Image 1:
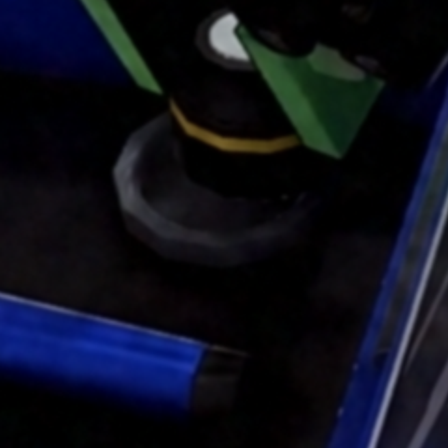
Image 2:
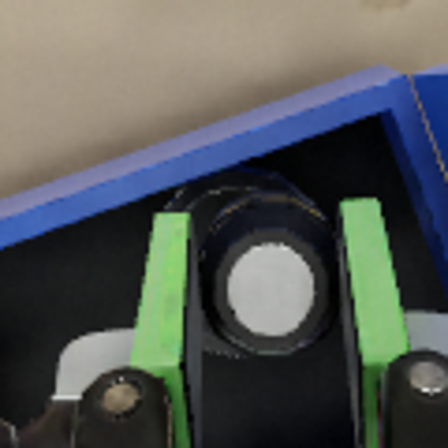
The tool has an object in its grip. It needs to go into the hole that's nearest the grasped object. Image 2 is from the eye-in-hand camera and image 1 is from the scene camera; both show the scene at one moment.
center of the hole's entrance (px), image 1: (222, 166)
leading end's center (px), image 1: (257, 151)
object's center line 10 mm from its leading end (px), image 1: (256, 105)
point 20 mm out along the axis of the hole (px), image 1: (211, 82)
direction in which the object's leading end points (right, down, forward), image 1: [0.13, 0.83, 0.55]
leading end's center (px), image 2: (271, 261)
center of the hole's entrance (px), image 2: (239, 263)
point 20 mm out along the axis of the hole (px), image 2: (234, 296)
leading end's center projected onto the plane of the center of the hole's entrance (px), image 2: (271, 253)
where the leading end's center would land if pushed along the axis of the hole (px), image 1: (260, 173)
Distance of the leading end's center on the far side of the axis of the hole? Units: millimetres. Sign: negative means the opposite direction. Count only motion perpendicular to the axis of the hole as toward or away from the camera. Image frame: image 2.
-3
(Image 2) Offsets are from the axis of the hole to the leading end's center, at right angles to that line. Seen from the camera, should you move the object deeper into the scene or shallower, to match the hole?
Deeper
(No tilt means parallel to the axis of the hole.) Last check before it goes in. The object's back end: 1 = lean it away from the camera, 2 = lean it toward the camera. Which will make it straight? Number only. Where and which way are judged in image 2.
1
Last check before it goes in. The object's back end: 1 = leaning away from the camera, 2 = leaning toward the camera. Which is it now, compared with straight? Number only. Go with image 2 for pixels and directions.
2
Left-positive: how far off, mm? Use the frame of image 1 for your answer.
-6 mm
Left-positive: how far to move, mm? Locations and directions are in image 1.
6 mm
